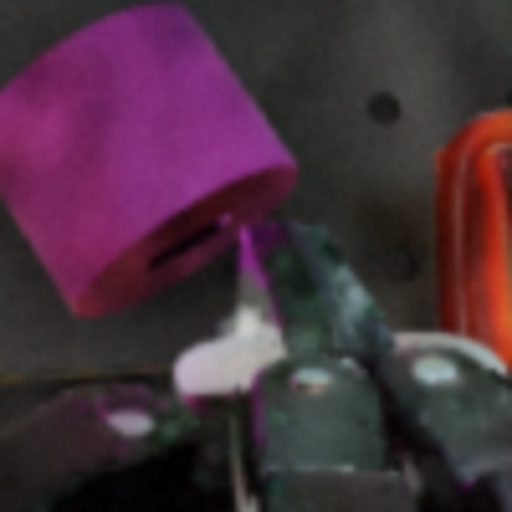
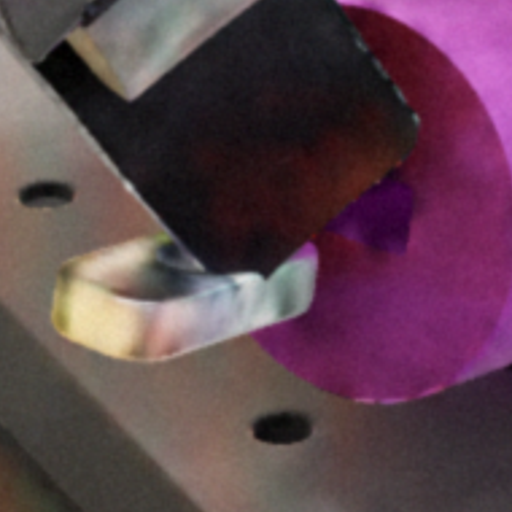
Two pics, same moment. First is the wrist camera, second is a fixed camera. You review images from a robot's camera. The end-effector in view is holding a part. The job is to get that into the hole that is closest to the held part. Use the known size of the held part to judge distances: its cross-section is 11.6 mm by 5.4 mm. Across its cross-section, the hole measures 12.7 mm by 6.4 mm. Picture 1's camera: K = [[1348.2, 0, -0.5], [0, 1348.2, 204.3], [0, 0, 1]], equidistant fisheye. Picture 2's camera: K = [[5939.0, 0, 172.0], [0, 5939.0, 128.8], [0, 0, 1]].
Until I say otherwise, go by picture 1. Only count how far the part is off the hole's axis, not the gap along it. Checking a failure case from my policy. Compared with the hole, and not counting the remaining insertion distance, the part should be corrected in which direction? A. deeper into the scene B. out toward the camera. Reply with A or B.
B

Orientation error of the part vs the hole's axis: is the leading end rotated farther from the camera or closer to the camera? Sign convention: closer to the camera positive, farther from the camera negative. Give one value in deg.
0

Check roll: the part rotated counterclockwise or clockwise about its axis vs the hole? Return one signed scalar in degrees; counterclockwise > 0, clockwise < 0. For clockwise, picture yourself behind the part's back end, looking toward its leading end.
-2
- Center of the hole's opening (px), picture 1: x=188, y=243
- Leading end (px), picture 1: x=232, y=312
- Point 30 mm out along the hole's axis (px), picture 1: x=311, y=433
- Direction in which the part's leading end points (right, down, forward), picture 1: [-0.49, -0.81, 0.32]
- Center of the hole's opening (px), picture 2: x=351, y=202
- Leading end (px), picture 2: x=279, y=257
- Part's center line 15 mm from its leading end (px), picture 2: x=170, y=292
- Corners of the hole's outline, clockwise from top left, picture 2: x=296, y=147, x=414, y=187, x=406, y=258, x=288, y=217
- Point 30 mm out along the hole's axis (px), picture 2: x=135, y=273
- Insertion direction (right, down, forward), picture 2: [0.61, -0.18, 0.77]
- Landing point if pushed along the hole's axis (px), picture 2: x=353, y=232
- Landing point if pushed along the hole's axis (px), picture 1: x=190, y=247
